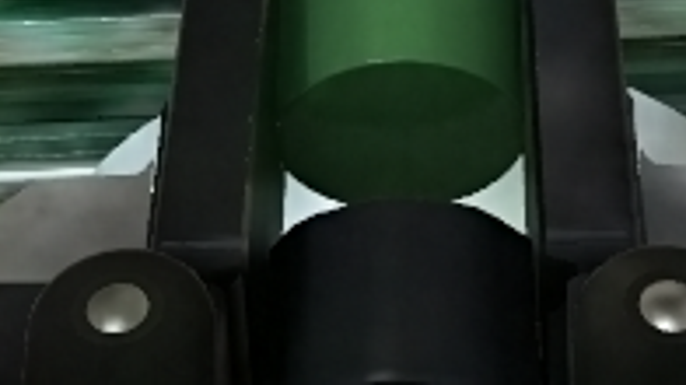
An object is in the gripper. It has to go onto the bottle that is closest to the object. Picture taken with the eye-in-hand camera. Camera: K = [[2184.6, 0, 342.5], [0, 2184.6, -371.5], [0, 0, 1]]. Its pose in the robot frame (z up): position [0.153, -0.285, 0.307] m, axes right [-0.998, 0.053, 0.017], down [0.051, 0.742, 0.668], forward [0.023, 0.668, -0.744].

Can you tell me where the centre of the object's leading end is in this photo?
(404, 281)
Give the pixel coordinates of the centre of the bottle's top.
(400, 139)
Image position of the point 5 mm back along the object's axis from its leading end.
(405, 340)
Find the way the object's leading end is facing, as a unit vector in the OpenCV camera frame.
[0.01, -0.64, 0.77]
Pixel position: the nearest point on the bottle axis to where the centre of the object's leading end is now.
(405, 258)
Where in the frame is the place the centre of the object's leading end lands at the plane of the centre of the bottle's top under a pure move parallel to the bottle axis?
(399, 162)
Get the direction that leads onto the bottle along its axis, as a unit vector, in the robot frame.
[0.00, 0.00, -1.00]
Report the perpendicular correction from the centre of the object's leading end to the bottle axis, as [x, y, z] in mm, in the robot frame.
[-0.2, -3.1, 0.0]
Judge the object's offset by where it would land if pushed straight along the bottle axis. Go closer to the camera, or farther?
Closer.
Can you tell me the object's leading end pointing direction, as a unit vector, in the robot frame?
[-0.02, 0.03, -1.00]
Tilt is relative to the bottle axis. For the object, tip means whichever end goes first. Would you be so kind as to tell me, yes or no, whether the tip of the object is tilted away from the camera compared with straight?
Yes
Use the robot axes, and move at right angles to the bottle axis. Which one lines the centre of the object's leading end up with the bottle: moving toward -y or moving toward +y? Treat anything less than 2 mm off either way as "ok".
-y
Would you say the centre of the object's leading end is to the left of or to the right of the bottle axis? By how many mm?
0.1 mm left
